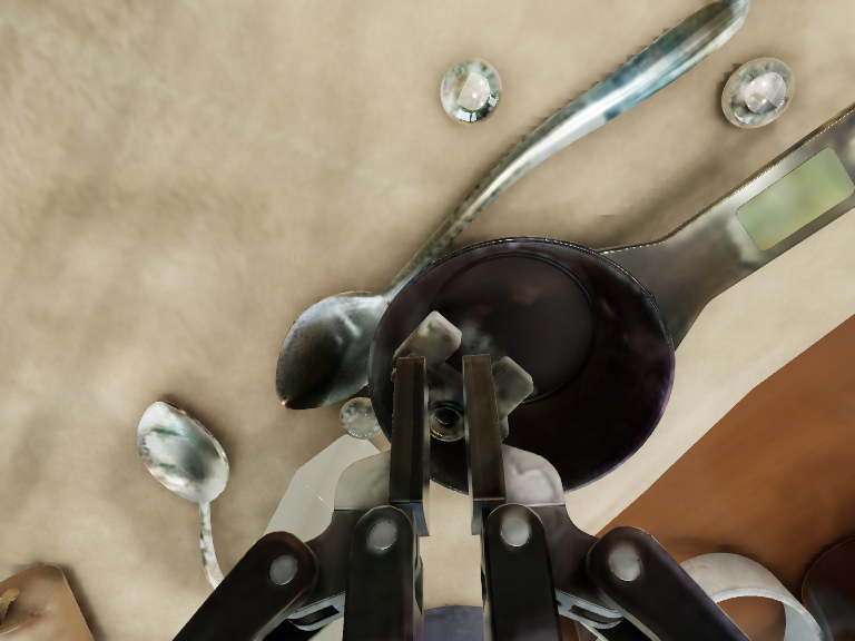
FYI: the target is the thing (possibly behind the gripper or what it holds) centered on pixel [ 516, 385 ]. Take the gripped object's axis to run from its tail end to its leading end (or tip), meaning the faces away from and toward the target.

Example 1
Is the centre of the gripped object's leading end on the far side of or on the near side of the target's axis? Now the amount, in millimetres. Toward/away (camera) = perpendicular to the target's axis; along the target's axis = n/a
6.3 mm to the near side
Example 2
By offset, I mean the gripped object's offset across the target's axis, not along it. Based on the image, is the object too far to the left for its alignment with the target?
Yes
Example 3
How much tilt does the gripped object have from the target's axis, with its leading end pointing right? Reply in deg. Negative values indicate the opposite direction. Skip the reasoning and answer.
1
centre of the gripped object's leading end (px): (465,369)
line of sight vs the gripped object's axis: 29°
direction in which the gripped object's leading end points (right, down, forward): [0.11, -0.40, 0.91]
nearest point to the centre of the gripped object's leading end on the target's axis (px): (516,386)
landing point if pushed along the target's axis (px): (465,368)
